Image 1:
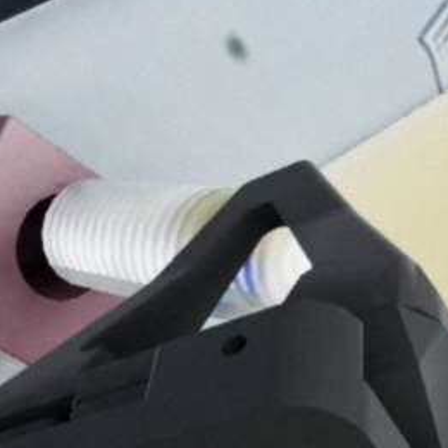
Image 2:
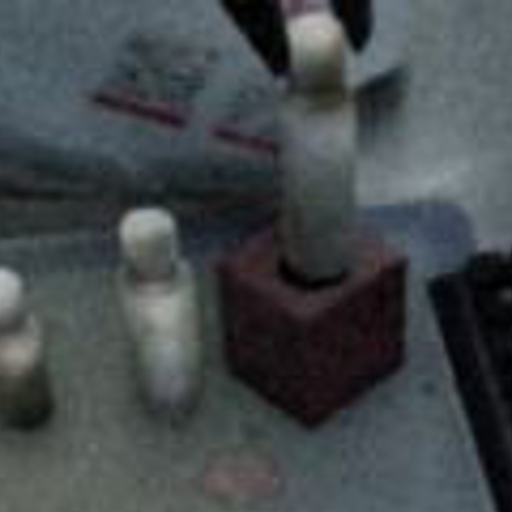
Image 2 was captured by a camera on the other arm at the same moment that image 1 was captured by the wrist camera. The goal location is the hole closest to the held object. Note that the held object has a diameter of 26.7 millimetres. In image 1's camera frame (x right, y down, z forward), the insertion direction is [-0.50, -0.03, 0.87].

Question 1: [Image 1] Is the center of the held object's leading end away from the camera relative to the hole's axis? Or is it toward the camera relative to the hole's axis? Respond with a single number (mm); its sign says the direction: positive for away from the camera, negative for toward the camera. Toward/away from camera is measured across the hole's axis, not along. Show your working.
Image 1: leading end at [85, 232], hole at [64, 246]
Image 2: leading end at [321, 259], hole at [313, 267]
Let g be the gap along the axis, d the offset away from image 1's camera, and s the offset downward in image 1
s ≈ -4.5 mm
In image 1 it looks 4.3 mm out along the axis: 0.49 g + 0.87 d + 0.02 s = 4.3
In image 2 it looks 2.6 mm out along the axis: 0.82 g - 0.5 d + 0.27 s = 2.6
Solving: g = 5.8 mm, d = 1.8 mm
=> 1.8
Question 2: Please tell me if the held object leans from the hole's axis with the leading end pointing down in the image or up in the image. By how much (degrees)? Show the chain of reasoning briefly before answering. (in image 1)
Leading end at [85, 232]
50 mm back along its center line: [207, 250]
If it were straight, that would be at [203, 252]
The difference has a component of 2.7 px up in the image
At about 4.76 px/mm, that's 2.7 / 4.76 = 0.6 mm
Its rear end leans asin(0.6 / 50) = 1° that way, so its leading end points down in the image
=> 1° down
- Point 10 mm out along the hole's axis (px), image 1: [84, 250]
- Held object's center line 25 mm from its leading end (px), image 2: [319, 194]
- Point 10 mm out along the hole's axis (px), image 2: [312, 242]
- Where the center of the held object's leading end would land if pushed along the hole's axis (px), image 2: [321, 273]
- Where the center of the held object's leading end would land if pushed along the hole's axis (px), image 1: [73, 230]
